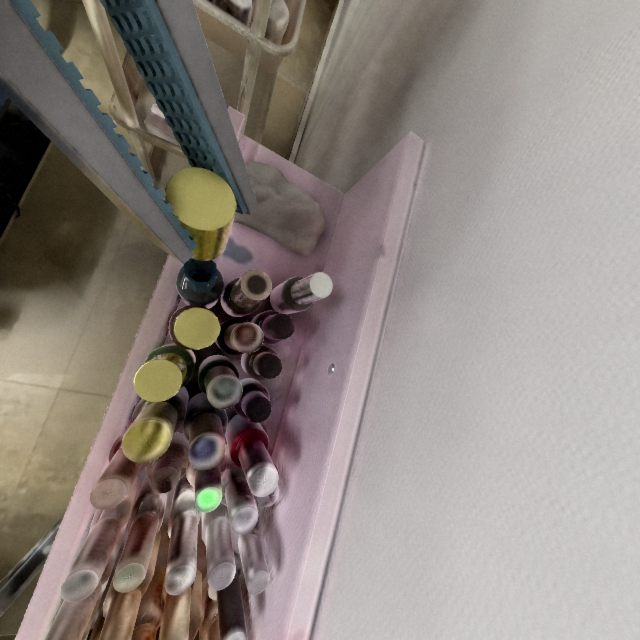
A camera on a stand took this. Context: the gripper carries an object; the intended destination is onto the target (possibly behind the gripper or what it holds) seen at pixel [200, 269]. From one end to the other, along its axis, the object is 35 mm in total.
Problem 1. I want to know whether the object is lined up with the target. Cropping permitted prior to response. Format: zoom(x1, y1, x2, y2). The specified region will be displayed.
zoom(150, 170, 290, 310)
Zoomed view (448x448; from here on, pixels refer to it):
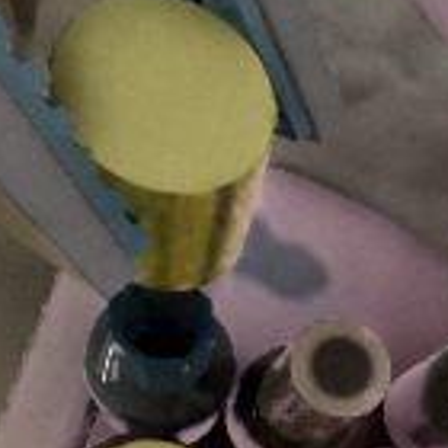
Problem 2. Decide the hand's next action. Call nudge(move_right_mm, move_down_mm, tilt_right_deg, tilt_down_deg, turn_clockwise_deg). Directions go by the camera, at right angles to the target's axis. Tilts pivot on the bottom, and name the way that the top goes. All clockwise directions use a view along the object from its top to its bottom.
nudge(-0.2, 9.4, 0, 1, 0)
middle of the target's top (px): (162, 319)
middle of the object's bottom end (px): (165, 215)
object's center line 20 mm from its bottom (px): (167, 155)
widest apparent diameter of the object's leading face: 174 px
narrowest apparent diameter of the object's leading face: 146 px
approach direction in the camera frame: [-0.42, 0.04, 0.91]
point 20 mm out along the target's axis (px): (162, 287)
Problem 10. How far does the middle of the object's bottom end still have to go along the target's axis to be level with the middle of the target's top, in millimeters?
Unclear when looking along the axis: about 18 to 34 mm. A side view would help.
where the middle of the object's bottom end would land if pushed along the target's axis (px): (165, 261)
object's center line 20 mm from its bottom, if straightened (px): (166, 157)
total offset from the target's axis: 9.4 mm
